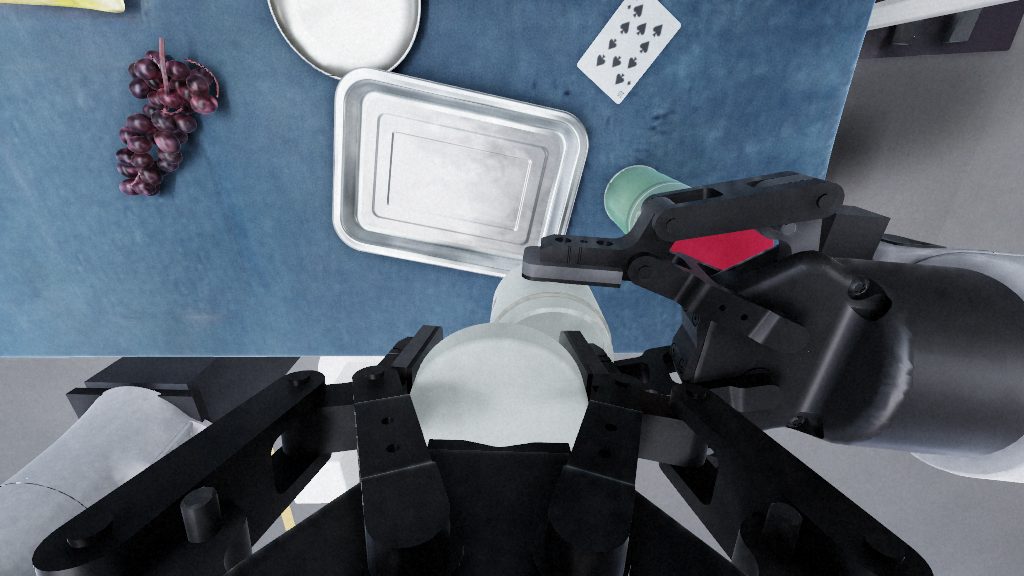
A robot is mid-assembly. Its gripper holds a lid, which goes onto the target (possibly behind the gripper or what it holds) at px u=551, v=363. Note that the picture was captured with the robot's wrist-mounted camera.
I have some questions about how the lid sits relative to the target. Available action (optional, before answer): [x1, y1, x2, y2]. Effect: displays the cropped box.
[360, 170, 730, 540]
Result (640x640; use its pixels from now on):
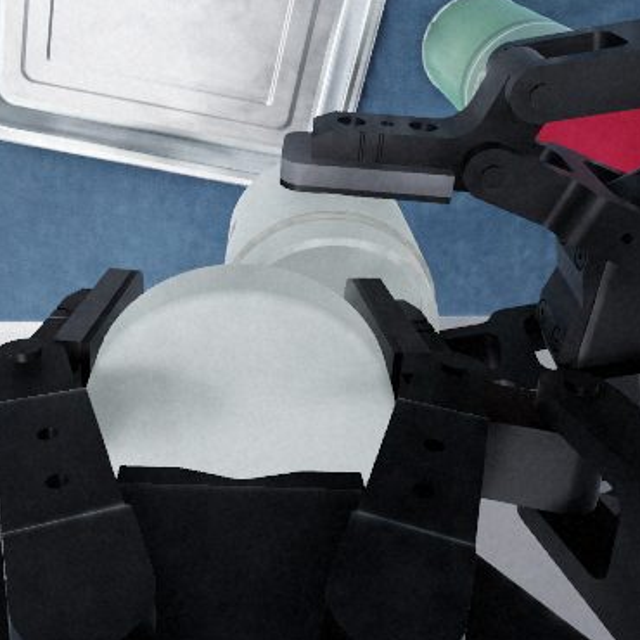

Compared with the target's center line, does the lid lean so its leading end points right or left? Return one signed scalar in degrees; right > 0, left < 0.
-0.5

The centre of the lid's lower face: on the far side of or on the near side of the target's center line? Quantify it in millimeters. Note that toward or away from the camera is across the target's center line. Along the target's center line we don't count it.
2.1 mm to the near side

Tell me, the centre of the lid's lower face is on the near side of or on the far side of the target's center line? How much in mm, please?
2.1 mm to the near side

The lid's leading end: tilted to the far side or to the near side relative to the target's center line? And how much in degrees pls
1.7 deg to the far side
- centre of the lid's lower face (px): (241, 392)
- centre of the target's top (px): (330, 334)
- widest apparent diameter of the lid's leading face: 292 px
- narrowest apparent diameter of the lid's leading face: 239 px
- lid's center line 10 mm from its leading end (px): (239, 430)
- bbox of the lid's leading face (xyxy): [94, 263, 386, 502]
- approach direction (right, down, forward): [0.00, -0.41, 0.91]
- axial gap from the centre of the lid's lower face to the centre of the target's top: 19.7 mm
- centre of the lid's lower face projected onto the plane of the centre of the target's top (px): (243, 330)
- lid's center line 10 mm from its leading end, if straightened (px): (239, 431)
